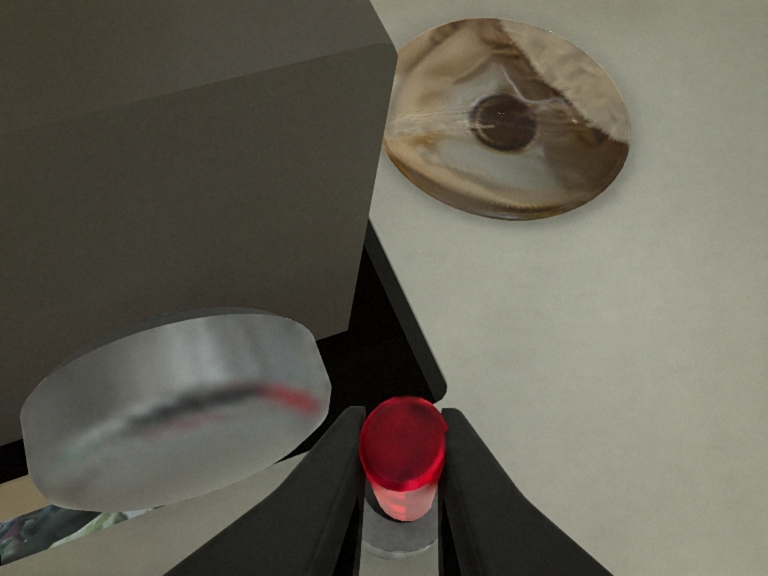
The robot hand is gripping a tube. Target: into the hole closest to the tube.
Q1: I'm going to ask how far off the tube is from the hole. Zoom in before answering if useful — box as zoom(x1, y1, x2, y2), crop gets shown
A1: zoom(290, 376, 490, 576)
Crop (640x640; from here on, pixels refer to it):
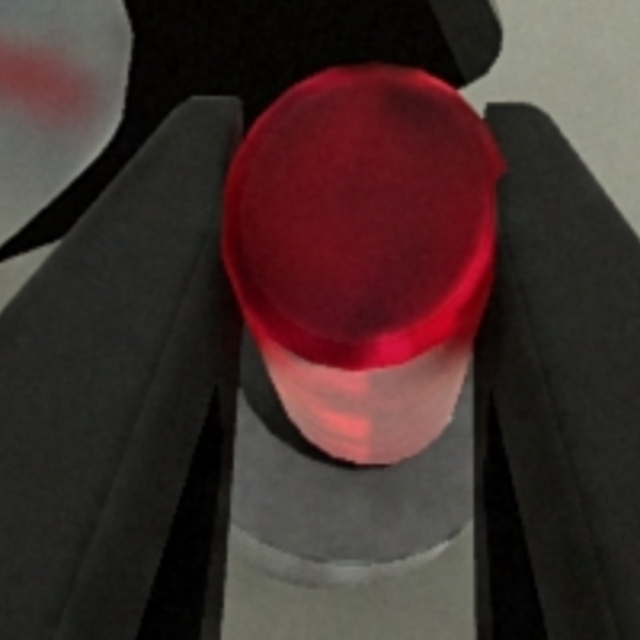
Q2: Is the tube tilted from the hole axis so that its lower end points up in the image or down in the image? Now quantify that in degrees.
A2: 3° up
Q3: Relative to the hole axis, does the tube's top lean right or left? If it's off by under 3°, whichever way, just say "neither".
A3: left
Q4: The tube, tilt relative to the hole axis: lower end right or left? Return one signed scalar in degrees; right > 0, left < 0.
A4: 8
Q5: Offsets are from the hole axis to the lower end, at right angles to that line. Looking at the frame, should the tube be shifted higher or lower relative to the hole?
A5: Higher
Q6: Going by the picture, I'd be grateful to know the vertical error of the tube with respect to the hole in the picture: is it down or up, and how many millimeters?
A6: Down, 3 mm
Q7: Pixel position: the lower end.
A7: (368, 375)
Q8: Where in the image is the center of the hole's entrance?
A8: (350, 351)
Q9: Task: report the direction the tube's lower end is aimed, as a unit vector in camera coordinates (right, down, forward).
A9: [0.07, 0.41, 0.91]
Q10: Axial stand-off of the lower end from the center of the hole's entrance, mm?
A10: Can't tell exactly from nearly end-on: roughly 4 to 21 mm. A side view would help.
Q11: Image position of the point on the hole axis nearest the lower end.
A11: (358, 333)
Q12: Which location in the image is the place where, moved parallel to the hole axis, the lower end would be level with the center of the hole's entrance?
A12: (360, 391)
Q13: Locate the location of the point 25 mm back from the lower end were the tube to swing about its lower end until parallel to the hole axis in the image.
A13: (402, 304)
